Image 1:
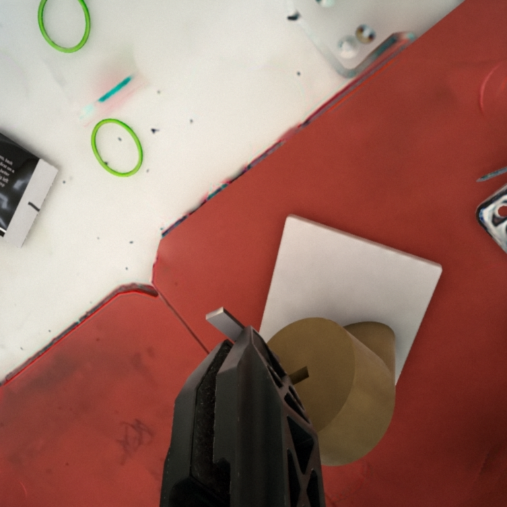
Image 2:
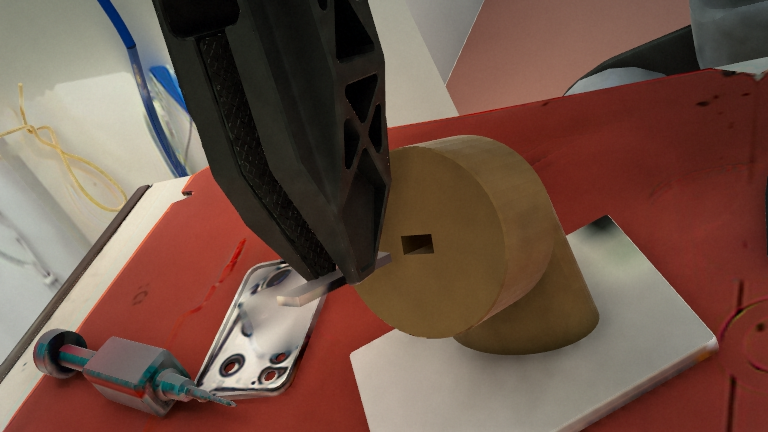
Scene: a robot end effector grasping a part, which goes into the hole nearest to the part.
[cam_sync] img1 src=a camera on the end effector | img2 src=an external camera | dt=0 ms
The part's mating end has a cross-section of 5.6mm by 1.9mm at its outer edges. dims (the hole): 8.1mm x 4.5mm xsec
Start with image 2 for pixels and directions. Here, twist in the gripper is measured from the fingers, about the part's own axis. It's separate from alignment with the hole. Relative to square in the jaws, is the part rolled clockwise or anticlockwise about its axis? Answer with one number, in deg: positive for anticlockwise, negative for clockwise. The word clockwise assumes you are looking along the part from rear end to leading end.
-2
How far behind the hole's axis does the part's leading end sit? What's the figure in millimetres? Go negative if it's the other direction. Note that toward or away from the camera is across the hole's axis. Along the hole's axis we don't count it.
0
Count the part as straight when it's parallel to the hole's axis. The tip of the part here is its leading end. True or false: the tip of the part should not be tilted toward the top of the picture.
True
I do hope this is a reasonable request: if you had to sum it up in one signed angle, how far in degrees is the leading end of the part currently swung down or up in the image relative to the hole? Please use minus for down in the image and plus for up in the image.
+2°
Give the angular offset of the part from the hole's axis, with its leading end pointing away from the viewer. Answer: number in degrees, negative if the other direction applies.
-5
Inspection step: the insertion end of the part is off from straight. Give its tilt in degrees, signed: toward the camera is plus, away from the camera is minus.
5°
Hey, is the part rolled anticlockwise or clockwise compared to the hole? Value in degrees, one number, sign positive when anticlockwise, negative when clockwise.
-1
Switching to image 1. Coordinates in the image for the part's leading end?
[273, 362]
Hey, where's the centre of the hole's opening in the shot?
[298, 376]
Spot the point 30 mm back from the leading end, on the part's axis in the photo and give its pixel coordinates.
[217, 314]
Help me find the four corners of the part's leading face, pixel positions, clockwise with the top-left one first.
[267, 362], [279, 357], [279, 362], [267, 367]
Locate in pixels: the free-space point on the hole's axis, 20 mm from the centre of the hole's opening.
[262, 353]
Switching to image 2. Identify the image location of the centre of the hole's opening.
[417, 244]
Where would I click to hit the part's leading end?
[385, 255]
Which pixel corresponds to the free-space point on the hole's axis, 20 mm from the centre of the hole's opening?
[367, 264]
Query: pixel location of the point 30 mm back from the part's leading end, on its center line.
[289, 299]
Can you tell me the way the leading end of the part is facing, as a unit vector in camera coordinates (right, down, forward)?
[0.59, -0.24, 0.77]
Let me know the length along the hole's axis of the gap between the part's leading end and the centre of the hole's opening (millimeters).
14 mm
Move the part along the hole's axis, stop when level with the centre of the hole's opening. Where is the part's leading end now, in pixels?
[417, 242]
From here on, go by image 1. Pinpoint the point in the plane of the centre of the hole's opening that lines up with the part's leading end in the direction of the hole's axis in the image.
[297, 378]
